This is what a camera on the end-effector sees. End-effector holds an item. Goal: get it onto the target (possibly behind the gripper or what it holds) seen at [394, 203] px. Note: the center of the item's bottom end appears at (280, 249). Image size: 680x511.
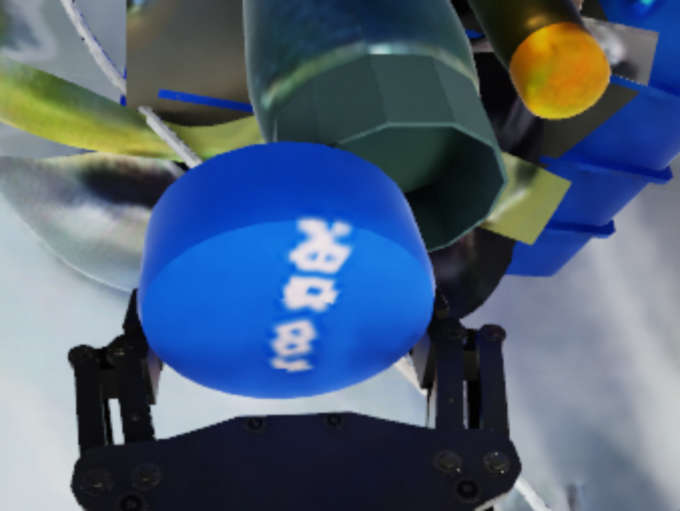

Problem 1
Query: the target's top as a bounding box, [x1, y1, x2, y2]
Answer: [277, 122, 507, 264]

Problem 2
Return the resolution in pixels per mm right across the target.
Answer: 3.5

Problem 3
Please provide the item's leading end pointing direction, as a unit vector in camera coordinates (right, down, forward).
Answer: [-0.03, -0.56, 0.83]

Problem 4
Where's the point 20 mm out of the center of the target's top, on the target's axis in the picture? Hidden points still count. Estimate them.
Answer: (408, 264)

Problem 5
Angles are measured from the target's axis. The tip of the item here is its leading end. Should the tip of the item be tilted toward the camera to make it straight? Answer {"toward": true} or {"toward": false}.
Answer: {"toward": true}

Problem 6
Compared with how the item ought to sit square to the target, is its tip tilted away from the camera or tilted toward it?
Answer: Away from the camera

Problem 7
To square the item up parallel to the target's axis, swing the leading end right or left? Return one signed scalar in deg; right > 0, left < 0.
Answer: 1.4

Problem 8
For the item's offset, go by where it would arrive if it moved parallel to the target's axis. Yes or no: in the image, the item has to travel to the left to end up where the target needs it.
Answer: No

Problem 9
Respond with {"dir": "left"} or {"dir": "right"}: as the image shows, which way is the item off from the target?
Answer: {"dir": "left"}
